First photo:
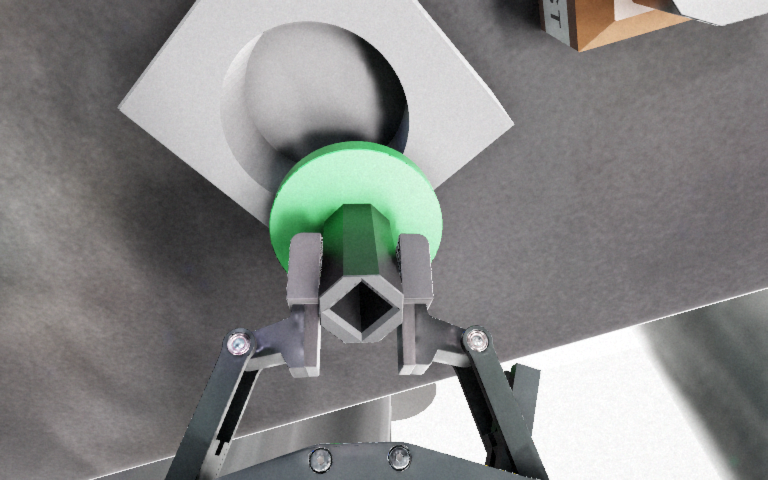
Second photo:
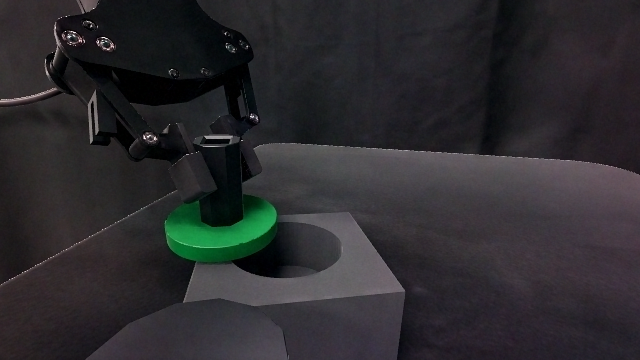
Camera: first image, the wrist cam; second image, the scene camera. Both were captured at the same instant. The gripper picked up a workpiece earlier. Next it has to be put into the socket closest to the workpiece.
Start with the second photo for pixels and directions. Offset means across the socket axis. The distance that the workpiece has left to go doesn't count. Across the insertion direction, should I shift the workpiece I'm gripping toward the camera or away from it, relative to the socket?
I should shift it toward the camera.
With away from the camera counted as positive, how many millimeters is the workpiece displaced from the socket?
13.7 mm
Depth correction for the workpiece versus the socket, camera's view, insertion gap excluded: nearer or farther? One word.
nearer
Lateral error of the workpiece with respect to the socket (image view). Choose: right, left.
Left
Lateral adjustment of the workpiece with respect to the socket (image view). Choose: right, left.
Right
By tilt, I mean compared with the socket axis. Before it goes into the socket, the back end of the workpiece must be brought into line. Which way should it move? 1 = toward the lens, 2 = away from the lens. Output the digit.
2
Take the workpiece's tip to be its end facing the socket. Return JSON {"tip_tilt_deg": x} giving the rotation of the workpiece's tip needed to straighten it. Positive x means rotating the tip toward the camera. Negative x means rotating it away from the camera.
{"tip_tilt_deg": 6}
